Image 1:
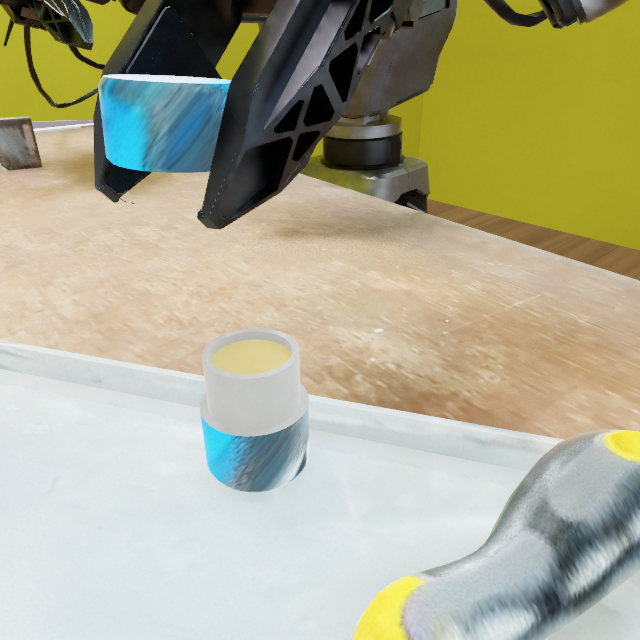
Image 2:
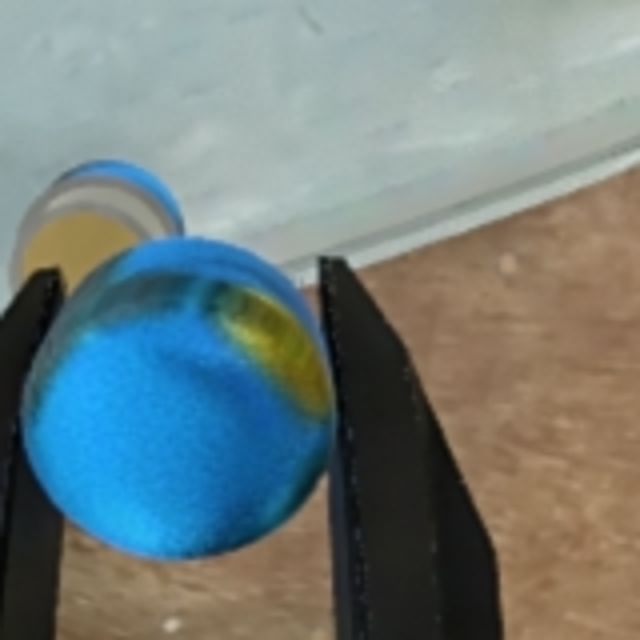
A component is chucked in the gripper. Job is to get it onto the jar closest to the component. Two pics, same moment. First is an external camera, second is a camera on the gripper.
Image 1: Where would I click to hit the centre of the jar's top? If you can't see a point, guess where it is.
(250, 351)

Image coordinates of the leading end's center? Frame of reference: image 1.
(177, 160)

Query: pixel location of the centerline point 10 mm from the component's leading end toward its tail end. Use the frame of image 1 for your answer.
(175, 117)

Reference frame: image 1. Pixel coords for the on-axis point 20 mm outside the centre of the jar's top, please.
(245, 286)

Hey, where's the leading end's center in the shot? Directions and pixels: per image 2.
(186, 367)

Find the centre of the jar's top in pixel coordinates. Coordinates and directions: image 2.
(86, 279)

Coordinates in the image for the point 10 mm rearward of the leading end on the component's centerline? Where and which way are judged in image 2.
(181, 402)

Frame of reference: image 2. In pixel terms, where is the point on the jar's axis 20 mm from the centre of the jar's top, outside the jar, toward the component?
(69, 311)

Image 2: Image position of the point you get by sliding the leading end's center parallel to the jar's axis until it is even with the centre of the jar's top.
(195, 269)

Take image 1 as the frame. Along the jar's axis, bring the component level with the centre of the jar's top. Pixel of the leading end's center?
(199, 335)

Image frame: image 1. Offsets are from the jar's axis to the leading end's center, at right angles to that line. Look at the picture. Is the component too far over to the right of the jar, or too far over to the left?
left

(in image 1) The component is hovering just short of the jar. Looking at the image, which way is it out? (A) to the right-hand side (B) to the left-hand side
B

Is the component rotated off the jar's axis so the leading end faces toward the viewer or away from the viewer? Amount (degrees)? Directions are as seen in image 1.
1 degree toward

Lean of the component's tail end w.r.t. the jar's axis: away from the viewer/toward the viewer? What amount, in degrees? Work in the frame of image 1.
1 degree away

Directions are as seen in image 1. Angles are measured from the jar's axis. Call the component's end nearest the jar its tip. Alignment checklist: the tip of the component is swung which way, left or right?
left

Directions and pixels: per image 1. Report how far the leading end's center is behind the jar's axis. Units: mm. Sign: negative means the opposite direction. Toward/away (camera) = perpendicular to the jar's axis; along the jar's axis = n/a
+12.3

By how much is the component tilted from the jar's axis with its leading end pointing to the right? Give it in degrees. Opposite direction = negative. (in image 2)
+2

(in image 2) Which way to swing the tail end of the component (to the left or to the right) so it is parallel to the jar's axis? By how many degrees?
2 degrees right
